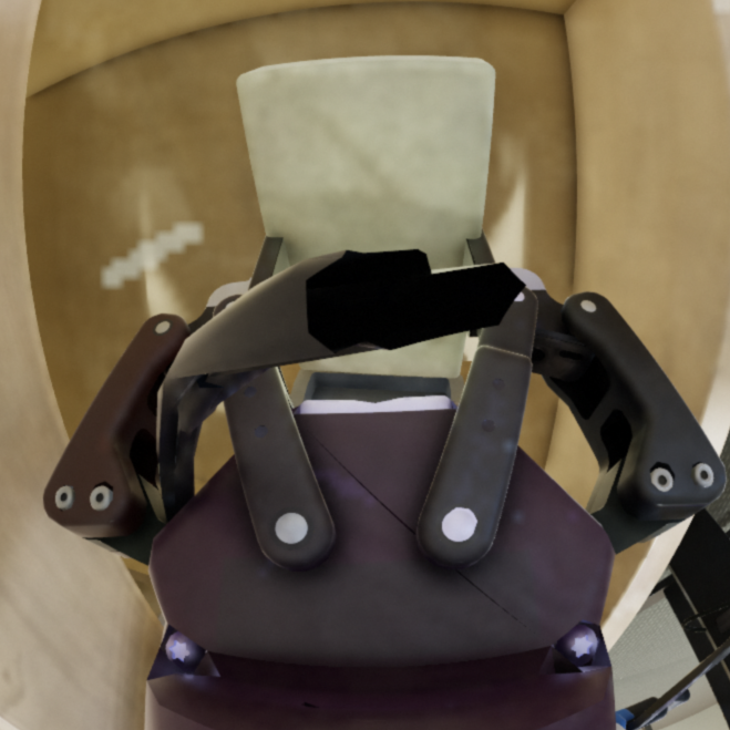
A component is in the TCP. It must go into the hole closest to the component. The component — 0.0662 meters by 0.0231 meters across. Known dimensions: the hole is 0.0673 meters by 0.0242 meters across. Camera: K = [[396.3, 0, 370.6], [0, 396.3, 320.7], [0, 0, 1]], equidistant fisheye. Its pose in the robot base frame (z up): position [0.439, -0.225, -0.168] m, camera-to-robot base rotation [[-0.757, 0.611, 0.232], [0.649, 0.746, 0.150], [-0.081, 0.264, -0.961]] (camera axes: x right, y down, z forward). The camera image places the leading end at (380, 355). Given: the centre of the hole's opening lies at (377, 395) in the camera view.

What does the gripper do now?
Tilt the component's back end 2.5° to the far side, pivoting on its leading end. Shift the component 2.4 mm left and 3.4 mm to the near side. Then slide it straight in.

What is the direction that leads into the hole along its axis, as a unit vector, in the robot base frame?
[0.58, 0.70, -0.43]

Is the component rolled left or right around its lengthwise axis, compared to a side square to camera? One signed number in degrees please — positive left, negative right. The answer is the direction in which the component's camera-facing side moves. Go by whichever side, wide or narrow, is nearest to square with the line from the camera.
+7.8

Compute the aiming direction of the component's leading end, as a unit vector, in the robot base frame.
[0.57, 0.68, -0.47]

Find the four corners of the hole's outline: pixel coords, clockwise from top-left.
(311, 371), (450, 378), (451, 419), (300, 411)

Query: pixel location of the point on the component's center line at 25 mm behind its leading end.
(378, 311)

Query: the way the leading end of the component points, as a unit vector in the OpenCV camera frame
[0.05, 0.73, 0.68]

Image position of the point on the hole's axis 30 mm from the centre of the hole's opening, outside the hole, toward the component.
(374, 348)

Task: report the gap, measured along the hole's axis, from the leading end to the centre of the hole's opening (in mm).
22.0 mm

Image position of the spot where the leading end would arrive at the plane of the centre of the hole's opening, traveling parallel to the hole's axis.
(382, 389)
